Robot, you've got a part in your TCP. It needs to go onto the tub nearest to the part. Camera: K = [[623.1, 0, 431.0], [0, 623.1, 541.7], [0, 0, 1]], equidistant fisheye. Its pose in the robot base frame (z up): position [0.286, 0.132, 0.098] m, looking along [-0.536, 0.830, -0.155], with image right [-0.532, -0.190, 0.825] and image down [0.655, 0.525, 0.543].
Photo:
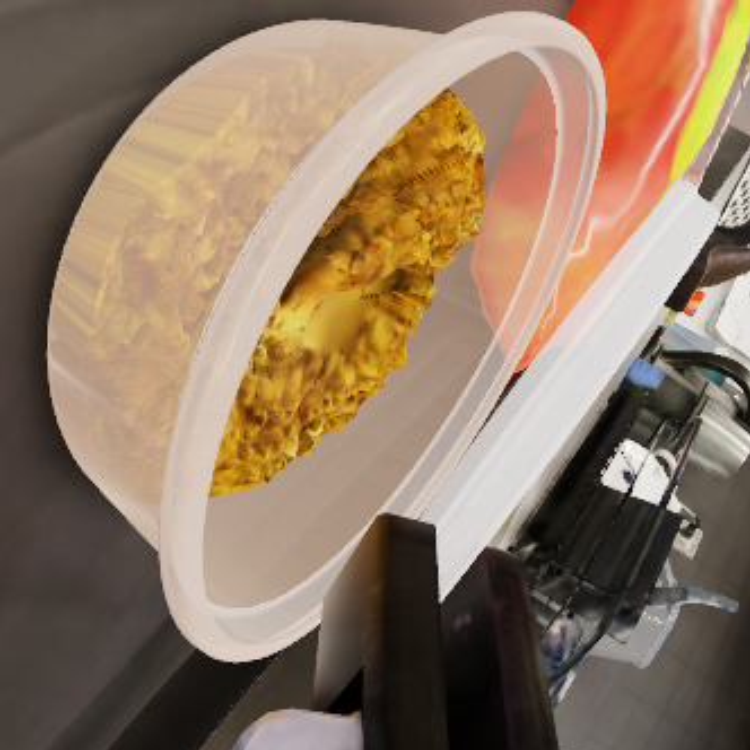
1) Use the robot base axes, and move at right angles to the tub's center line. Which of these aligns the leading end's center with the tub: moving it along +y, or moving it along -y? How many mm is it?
20.0 mm -y
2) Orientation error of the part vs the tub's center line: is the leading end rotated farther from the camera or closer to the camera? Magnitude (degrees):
6° closer
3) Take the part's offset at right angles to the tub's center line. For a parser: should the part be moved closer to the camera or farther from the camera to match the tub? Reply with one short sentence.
It should be moved closer to the camera.
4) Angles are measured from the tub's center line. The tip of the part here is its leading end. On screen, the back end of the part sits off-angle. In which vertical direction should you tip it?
Up
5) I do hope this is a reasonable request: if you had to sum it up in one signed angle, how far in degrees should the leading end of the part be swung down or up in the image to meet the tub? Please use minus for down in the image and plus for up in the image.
-5°
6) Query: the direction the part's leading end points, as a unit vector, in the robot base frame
[0.01, -0.13, -0.99]
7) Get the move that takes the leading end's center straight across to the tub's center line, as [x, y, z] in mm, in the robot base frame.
[18.8, -20.0, 0.0]
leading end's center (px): (515, 424)
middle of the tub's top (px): (444, 372)
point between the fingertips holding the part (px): (418, 572)
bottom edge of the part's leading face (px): (356, 640)
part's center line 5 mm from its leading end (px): (534, 439)
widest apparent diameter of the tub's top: 726 px
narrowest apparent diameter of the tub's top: 266 px
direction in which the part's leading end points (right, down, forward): [-0.80, -0.60, 0.04]
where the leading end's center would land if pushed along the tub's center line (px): (471, 398)
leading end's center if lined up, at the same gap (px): (499, 404)
